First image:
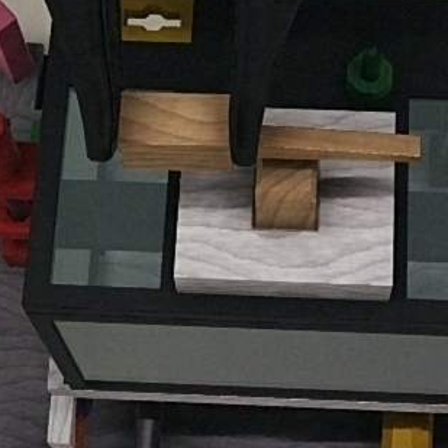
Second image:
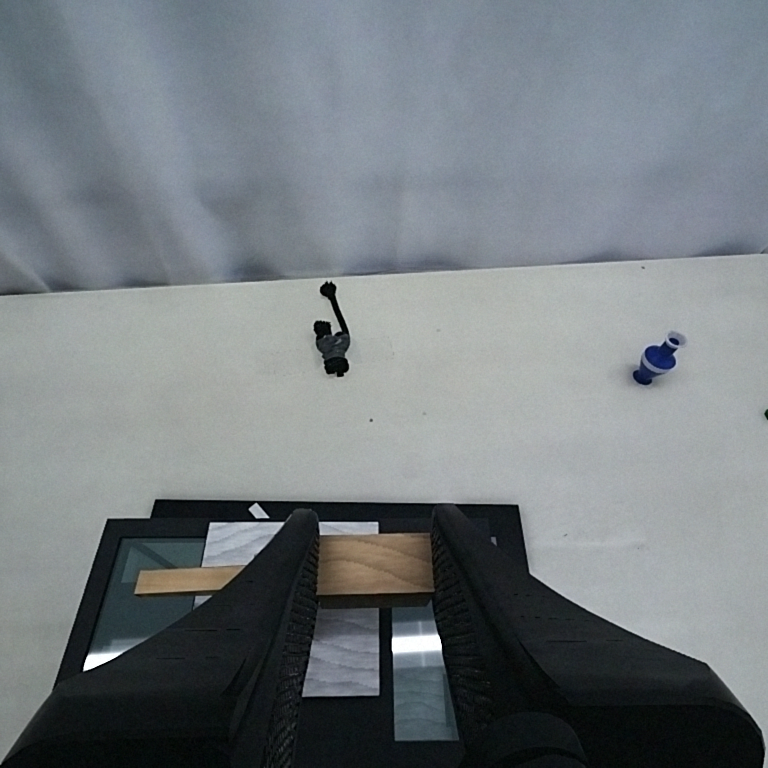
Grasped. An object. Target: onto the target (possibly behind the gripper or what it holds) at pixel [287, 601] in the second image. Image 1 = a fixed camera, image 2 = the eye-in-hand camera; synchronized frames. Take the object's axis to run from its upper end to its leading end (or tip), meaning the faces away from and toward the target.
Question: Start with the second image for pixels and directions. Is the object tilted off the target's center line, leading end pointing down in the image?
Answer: yes
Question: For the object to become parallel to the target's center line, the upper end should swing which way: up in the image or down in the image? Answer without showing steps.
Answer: down
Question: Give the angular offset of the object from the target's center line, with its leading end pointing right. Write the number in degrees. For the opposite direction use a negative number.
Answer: 1
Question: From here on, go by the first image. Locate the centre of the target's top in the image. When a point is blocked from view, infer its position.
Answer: [286, 192]
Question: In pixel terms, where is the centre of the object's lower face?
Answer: [272, 147]
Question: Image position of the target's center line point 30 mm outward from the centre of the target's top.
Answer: [286, 150]
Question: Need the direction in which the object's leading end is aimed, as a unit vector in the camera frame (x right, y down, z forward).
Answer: [0.02, 0.31, 0.95]
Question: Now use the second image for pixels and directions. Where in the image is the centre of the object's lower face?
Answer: [285, 582]
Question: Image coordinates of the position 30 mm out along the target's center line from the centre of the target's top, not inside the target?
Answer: [272, 583]
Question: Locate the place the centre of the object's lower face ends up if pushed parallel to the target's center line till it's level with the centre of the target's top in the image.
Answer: [298, 601]
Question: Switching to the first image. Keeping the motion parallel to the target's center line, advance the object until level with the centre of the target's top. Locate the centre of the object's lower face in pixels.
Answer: [273, 192]
